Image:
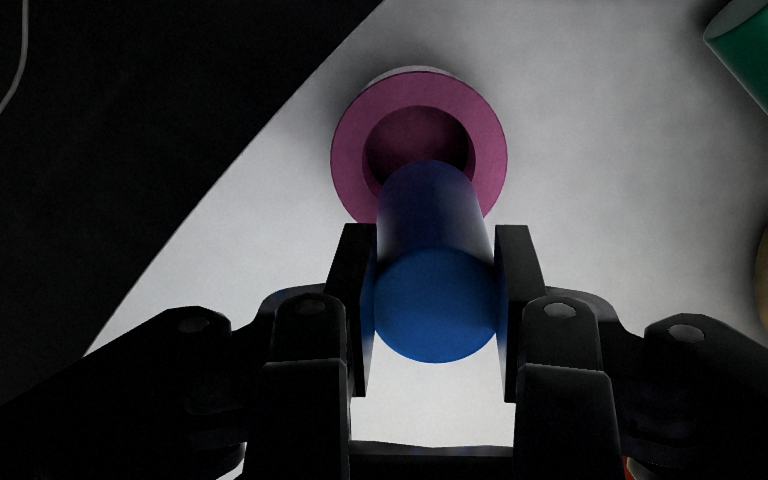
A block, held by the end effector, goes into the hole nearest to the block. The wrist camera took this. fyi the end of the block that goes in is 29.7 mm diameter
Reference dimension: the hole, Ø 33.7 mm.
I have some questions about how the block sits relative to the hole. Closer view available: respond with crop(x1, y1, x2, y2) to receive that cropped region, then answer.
crop(200, 40, 550, 390)
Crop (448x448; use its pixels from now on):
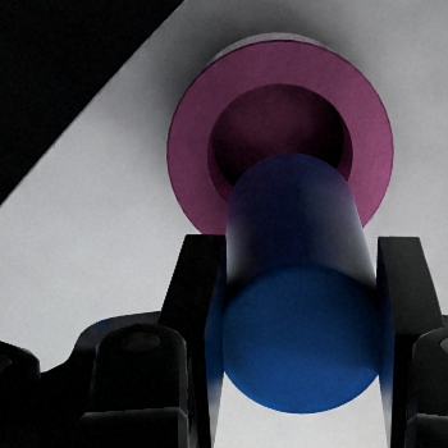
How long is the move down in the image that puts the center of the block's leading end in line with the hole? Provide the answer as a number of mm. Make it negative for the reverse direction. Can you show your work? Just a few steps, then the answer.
Leading end at (291, 212), hole at (279, 156)
Gap along the axis ≈ 3.3 mm
Pushed straight in, it lands at (290, 208)
Its miss has a component of 52.4 px down in the image
Scale that way ≈ 4.22 px/mm
Offset = 52.4 / 4.22 = 12.4 mm
So: -12.4
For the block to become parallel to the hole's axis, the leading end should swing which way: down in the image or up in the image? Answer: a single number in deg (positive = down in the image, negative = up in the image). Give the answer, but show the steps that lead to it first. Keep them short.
Leading end at (291, 212)
50 mm back along its center line: (297, 313)
If it were straight, that would be at (300, 277)
The difference has a component of 37.4 px down in the image
At about 5.3 px/mm, that's 37.4 / 5.3 = 7.1 mm
Its rear end leans asin(7.1 / 50) = 8° that way, so its leading end points up in the image
So: 8
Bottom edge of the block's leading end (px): (289, 269)
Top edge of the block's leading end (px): (292, 151)
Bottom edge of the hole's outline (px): (278, 227)
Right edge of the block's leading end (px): (355, 212)
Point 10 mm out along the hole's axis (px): (280, 164)
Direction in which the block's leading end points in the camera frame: [0.03, -0.41, 0.91]
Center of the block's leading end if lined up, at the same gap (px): (280, 158)
